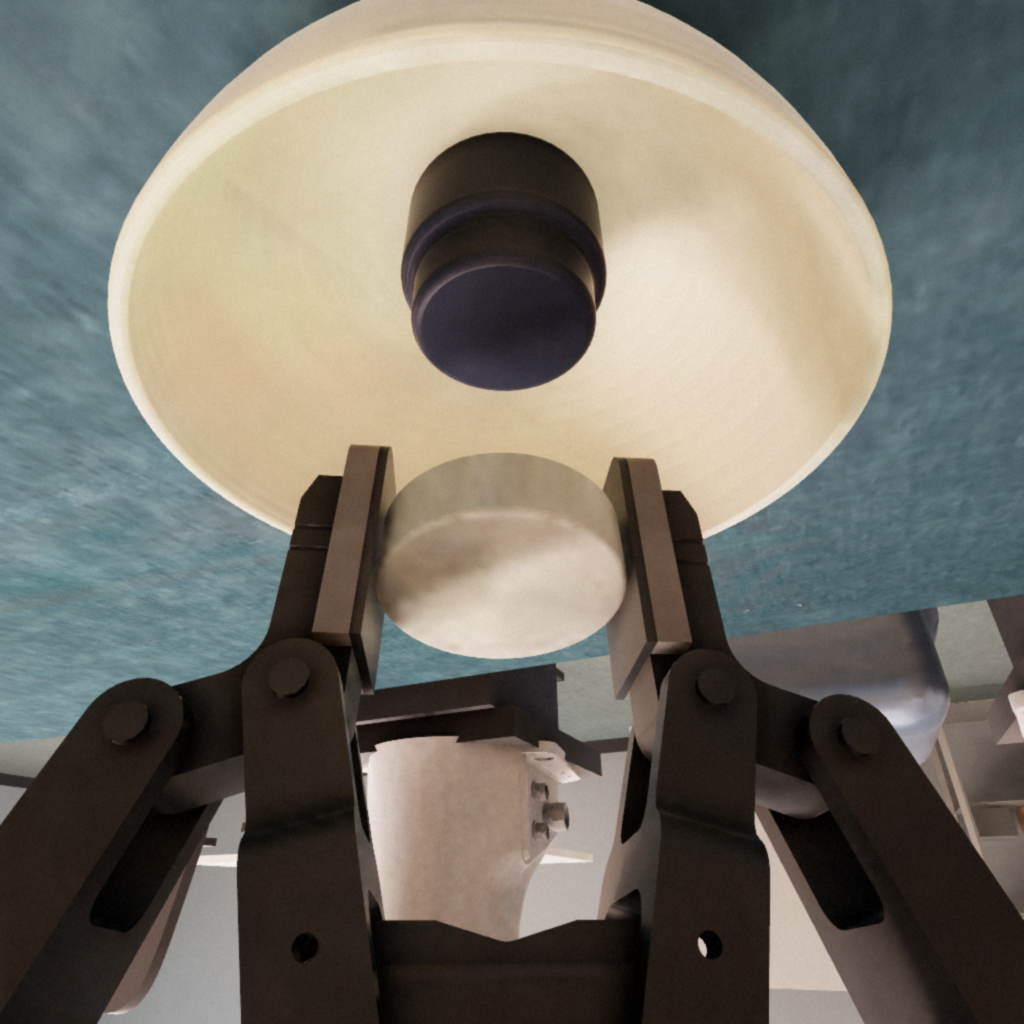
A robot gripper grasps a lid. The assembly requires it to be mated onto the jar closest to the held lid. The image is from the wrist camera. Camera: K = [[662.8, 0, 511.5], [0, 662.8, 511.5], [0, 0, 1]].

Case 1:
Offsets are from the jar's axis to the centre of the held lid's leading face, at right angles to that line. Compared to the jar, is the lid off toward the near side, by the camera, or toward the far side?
Toward the far side, 11.5 mm.
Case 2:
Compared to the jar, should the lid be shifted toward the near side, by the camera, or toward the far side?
Toward the near side, 11.5 mm.
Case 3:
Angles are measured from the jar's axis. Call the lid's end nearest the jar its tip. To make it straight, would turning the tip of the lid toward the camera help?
Yes
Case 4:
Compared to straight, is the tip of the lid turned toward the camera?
No
